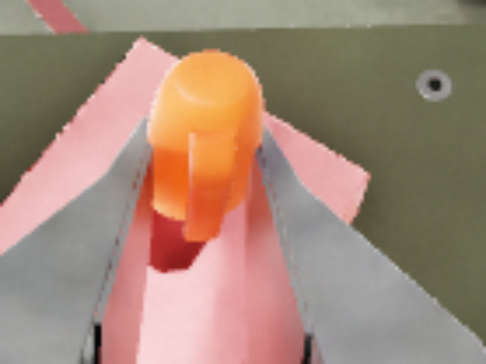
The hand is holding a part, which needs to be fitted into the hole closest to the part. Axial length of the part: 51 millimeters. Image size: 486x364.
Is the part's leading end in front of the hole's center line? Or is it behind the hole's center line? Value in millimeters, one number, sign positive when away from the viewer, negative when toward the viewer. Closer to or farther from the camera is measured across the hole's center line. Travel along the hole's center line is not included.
2.4

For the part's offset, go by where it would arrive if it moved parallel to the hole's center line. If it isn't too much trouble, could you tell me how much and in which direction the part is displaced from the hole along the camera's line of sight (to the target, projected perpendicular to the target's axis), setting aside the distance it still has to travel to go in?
2.4 mm away from the camera

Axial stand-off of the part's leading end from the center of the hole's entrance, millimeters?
6.8 mm

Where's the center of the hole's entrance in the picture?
(168, 215)

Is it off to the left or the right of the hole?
right

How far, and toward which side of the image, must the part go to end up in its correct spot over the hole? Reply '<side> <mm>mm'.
left 6.9mm

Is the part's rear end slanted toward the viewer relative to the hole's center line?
Yes

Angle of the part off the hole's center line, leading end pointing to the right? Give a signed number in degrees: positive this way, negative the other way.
-4

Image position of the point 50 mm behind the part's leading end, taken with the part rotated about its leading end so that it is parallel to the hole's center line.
(187, 73)

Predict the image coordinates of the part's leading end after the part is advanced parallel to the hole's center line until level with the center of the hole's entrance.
(198, 200)

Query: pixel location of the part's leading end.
(197, 189)
